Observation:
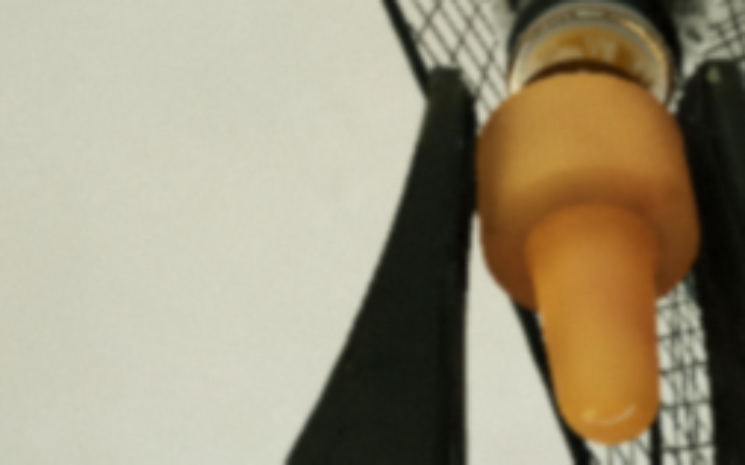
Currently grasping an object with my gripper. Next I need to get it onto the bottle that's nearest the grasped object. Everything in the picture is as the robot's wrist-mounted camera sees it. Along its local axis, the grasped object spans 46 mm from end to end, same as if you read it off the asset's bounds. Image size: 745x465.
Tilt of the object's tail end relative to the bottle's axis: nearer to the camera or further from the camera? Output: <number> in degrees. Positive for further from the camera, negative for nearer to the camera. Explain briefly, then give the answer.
If it were straight, the object would be seen about 30° from end-on
It's seen about 41° from end-on
Its tail end leans 41 - 30 = 11° further from the camera, so its leading end points nearer to the camera
Final answer: 11

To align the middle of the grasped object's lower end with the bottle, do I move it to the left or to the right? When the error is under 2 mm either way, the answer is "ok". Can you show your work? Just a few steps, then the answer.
Leading end at (578, 156), bottle at (584, 129)
Gap along the axis ≈ 9.6 mm
Pushed straight on, it lands at (582, 127)
Its miss has a component of 2.2 px to the left
Scale that way ≈ 6.04 px/mm
Offset = 2.2 / 6.04 = 0.4 mm
Final answer: ok

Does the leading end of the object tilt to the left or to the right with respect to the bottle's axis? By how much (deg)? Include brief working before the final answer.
Leading end at (578, 156)
30 mm back along its center line: (596, 314)
If it were straight, that would be at (561, 278)
The difference has a component of 40.3 px to the right
At about 8.19 px/mm, that's 40.3 / 8.19 = 4.9 mm
Its tail end leans asin(4.9 / 30) = 9° that way, so its leading end points to the left
Final answer: Left, 9°

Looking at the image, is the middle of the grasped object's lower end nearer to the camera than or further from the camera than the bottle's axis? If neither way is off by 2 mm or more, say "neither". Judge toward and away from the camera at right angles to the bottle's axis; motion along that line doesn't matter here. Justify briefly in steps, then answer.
Leading end at (578, 156), bottle at (584, 129)
Gap along the axis ≈ 9.6 mm
Pushed straight on, it lands at (582, 127)
Its miss has a component of 1.6 px nearer to the camera
Scale that way ≈ 5.35 px/mm
Offset = 1.6 / 5.35 = 0.3 mm
Final answer: neither

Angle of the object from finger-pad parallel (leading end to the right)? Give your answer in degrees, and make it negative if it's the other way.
1
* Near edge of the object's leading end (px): (593, 71)
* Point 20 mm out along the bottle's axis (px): (575, 194)
